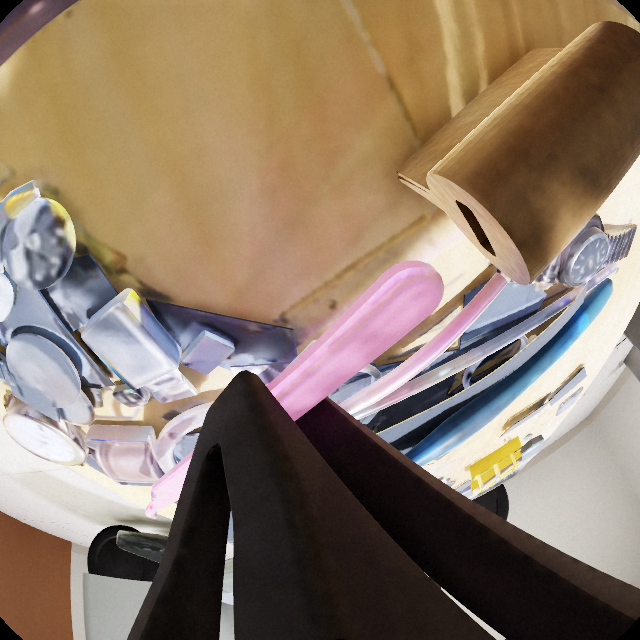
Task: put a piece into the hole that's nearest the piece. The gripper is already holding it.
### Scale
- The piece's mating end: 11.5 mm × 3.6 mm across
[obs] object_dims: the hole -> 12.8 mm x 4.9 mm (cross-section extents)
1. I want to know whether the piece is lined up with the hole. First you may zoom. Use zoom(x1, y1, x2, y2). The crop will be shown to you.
zoom(240, 100, 600, 460)
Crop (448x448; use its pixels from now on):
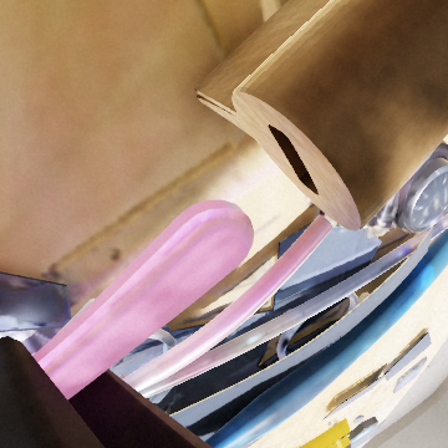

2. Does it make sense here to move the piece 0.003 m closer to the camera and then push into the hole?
No. That move goes the wrong way. Move the piece 0.003 m farther from the camera. Then slide it straight in.

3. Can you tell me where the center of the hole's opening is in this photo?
(295, 161)

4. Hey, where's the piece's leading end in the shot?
(246, 213)

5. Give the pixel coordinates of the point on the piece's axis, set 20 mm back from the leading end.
(127, 317)

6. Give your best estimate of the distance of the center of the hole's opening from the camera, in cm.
4.9 cm

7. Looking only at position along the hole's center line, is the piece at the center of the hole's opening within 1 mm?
no

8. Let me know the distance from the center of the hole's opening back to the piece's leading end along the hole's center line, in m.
0.009

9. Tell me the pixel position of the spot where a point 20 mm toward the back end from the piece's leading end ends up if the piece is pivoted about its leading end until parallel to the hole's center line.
(128, 319)

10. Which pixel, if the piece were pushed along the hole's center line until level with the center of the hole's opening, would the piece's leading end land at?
(301, 160)

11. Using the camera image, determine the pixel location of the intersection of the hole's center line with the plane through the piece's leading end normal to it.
(243, 211)
